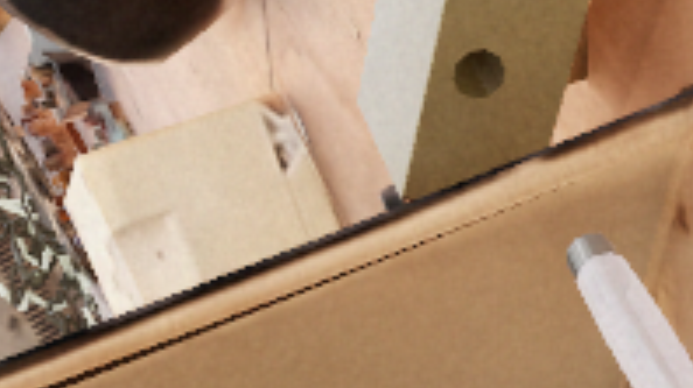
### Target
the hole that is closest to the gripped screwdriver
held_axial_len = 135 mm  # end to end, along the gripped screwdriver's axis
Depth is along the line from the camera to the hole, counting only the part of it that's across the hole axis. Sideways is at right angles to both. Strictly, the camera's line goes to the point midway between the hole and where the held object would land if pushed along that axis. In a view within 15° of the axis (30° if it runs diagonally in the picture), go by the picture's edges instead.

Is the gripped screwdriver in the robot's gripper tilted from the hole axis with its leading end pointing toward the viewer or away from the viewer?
Toward
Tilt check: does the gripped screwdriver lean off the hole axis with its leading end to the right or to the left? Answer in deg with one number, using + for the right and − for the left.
0
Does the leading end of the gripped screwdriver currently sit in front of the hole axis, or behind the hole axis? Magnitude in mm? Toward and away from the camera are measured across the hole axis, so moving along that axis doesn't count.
Behind, 1.0 mm
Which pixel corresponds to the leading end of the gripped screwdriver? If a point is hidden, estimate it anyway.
[587, 251]
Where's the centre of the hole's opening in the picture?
[479, 74]
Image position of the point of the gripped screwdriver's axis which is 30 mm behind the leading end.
[650, 353]
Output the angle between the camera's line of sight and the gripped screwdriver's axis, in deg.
42 degrees
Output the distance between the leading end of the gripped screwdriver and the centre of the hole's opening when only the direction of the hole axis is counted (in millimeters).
70.6 mm
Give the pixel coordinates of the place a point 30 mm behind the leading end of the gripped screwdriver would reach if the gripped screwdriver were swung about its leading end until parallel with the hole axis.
[644, 346]
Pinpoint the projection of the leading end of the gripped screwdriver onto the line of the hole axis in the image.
[582, 249]
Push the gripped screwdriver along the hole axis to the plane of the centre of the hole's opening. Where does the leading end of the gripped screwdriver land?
[483, 76]
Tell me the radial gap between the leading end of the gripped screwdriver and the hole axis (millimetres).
1.2 mm
